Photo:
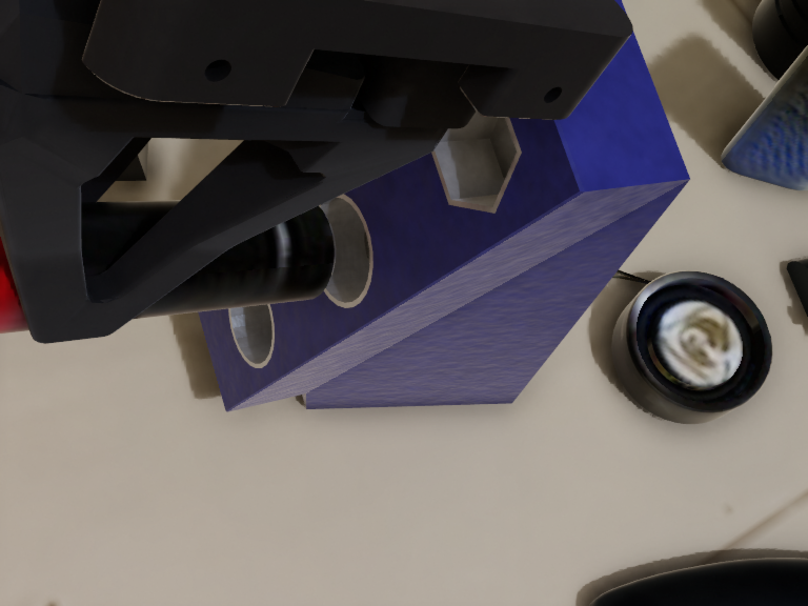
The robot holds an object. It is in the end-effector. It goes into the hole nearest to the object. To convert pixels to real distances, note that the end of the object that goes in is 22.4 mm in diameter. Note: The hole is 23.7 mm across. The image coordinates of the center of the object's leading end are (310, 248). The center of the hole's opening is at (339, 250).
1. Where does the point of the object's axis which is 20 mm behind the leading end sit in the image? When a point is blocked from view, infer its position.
(230, 254)

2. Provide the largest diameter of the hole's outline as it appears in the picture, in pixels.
106

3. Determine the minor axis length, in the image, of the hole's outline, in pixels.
56

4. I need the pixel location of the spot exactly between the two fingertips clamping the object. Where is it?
(49, 280)

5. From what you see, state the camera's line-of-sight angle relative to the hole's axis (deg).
58

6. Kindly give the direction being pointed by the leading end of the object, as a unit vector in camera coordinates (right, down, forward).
[0.76, -0.09, 0.64]

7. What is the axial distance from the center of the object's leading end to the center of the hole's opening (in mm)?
8

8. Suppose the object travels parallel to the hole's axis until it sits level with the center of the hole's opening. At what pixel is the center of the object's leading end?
(341, 244)

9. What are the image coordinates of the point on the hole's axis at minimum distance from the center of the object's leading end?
(308, 254)

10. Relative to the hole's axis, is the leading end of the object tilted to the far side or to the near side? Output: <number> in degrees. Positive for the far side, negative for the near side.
5

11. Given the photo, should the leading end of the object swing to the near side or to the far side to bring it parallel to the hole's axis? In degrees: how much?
5° to the near side

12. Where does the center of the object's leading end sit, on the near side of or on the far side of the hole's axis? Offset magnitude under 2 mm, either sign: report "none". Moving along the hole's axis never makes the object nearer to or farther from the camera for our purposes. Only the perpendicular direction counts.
none

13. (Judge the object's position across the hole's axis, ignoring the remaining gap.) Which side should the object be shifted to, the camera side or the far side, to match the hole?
The far side, 1 mm.

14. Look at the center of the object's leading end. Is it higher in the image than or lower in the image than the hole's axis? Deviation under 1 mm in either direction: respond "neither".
higher

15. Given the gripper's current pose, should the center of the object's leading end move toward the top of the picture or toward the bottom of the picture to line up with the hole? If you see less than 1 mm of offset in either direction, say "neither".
down

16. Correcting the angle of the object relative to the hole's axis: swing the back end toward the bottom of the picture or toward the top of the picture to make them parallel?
down

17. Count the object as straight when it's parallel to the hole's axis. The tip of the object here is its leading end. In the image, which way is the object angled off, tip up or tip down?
Tip down

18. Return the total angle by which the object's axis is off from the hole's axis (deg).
6
